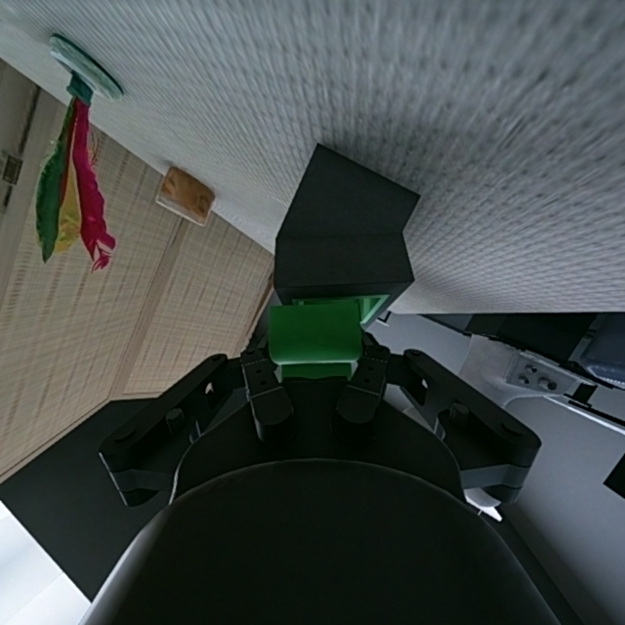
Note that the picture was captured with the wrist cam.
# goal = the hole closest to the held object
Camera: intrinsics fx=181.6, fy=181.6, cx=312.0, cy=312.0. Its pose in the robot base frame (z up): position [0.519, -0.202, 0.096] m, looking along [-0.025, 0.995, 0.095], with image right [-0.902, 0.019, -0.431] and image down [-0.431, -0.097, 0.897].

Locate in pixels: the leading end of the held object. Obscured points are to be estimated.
(314, 318)
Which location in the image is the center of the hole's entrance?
(335, 313)
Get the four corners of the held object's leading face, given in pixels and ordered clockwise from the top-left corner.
(268, 305), (358, 303), (345, 327), (284, 329)
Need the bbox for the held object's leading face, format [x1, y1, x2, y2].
[268, 303, 358, 329]
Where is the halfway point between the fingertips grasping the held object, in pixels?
(314, 338)
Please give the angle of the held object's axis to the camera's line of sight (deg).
71°
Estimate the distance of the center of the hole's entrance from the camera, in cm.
17.3 cm
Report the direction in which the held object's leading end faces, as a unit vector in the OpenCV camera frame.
[-0.02, -0.94, 0.35]
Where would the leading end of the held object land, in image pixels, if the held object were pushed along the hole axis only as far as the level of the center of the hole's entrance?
(314, 309)
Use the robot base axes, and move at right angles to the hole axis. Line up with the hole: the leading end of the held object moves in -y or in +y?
+y
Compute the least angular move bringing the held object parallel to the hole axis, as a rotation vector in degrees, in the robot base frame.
[0, -1, -1]
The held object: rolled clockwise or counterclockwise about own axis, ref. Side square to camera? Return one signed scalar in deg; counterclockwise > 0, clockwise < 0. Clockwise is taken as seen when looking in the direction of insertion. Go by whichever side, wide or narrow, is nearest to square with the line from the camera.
+1
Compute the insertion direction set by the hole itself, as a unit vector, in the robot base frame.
[0.43, 0.43, -0.79]
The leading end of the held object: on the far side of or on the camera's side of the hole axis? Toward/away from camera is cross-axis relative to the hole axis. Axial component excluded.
camera's side
